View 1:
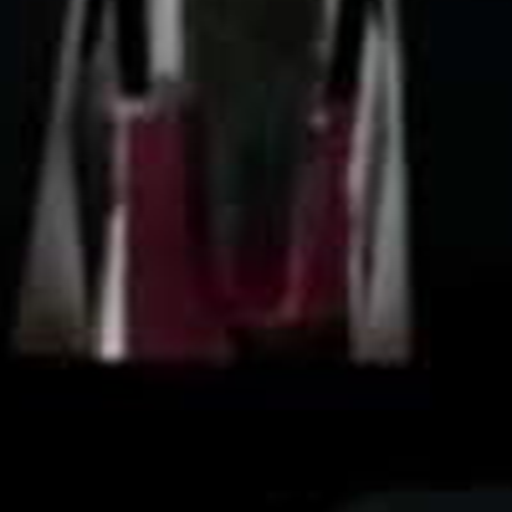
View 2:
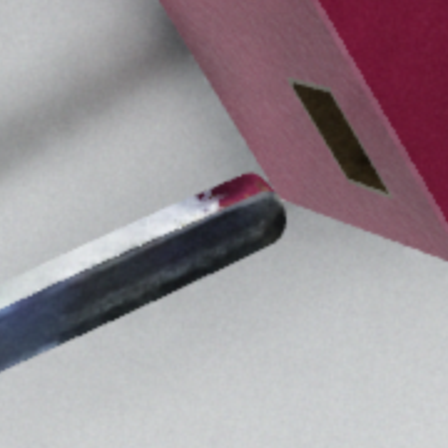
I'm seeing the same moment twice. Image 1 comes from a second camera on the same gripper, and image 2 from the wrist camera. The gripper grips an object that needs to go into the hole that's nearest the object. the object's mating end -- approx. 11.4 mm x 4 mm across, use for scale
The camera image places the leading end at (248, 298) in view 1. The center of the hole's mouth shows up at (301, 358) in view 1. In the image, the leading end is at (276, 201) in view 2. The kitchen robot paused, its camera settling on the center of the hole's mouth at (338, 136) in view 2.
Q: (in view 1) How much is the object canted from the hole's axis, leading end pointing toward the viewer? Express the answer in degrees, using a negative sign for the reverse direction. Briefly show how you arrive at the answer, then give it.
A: If it were straight, the object would be seen about 24° from end-on
It's seen about 28° from end-on
Its tail end leans 28 - 24 = 4° away from the viewer, so its leading end points toward the viewer
Final answer: 4
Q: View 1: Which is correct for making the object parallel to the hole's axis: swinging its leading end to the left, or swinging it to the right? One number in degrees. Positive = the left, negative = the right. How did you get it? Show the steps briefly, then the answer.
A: Leading end at (248, 298)
30 mm back along its center line: (259, 123)
If it were straight, that would be at (207, 151)
The difference has a component of 57.1 px to the right
At about 12.65 px/mm, that's 57.1 / 12.65 = 4.5 mm
Its tail end leans asin(4.5 / 30) = 9° that way, so its leading end points to the left
Final answer: -9
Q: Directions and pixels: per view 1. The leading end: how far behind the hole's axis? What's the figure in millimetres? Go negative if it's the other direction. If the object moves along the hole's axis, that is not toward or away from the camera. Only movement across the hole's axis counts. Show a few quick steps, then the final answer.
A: View 1: leading end at (248, 298), hole at (301, 358)
View 2: leading end at (276, 201), hole at (338, 136)
Let g be the gap along the axis, d the offset away from view 1's camera, and s the offset to the right in view 1
s ≈ -3.4 mm
In view 1 it looks 6.7 mm out along the axis: 0.37 g + 0.93 d + 0.02 s = 6.7
In view 2 it looks 10.5 mm out along the axis: 0.94 g + 0.34 d - 0.09 s = 10.5
Solving: g = 9.6 mm, d = 3.5 mm
Final answer: 3.5
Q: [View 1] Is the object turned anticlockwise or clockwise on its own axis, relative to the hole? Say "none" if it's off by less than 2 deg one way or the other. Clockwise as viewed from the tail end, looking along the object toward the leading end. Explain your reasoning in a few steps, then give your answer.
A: Across its leading end, its midline runs from (203, 282) to (294, 313)
Matched to the hole, that would run from (199, 299) to (298, 296)
So it's rolled about 23° clockwise
Final answer: Clockwise
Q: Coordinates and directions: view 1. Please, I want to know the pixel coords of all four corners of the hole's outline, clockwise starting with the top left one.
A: (218, 325), (382, 311), (387, 391), (219, 405)
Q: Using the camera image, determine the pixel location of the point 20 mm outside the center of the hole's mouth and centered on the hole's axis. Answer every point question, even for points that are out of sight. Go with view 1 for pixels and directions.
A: (283, 276)
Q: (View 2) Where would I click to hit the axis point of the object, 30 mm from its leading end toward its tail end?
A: (60, 299)
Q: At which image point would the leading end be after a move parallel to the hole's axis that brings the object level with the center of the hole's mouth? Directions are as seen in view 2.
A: (341, 158)
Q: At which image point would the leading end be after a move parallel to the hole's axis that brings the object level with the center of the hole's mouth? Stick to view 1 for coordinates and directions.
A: (259, 336)
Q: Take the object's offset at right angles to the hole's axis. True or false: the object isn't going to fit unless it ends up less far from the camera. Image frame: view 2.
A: True
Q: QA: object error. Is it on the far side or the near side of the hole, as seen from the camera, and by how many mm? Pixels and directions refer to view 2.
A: Far side, 4.2 mm
